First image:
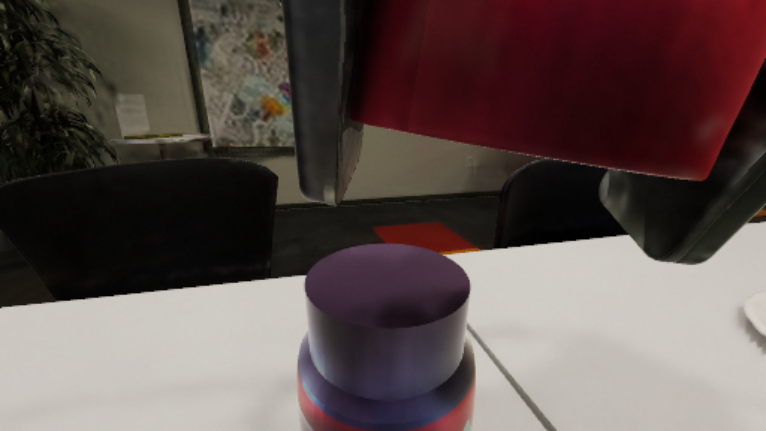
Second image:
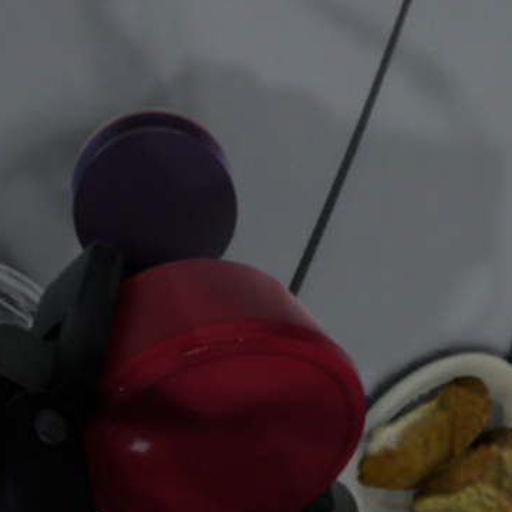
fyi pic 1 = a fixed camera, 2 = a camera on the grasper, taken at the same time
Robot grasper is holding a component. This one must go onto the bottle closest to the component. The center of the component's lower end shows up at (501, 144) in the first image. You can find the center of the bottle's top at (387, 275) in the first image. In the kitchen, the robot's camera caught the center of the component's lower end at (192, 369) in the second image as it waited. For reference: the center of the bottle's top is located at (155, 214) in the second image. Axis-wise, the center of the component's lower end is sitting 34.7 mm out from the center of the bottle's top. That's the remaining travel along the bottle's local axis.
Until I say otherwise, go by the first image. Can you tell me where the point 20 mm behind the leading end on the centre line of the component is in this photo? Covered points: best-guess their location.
(537, 9)
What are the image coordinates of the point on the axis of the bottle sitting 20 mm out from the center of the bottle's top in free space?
(388, 200)
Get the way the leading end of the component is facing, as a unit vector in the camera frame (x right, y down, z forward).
[-0.16, 0.94, 0.31]
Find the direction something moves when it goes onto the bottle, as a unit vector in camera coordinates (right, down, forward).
[-0.01, 0.95, 0.31]
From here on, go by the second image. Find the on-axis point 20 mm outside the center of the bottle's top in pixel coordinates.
(159, 235)
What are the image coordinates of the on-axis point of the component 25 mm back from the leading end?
(227, 450)
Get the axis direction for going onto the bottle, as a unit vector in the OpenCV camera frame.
[-0.18, -0.19, 0.96]
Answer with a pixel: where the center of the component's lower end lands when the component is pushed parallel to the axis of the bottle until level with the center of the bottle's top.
(177, 303)
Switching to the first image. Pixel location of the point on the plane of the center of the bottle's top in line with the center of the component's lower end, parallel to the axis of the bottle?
(479, 317)
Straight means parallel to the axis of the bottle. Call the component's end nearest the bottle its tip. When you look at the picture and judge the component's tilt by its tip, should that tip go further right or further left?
The tip should go further right.
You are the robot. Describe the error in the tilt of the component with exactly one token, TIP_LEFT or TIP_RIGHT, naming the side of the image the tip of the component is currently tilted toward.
TIP_LEFT
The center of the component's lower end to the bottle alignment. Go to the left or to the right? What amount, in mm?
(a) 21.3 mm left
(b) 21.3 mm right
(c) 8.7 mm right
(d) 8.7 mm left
a
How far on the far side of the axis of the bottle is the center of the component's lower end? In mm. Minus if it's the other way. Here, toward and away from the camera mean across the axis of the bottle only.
-13.6
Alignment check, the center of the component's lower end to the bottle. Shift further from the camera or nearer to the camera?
further
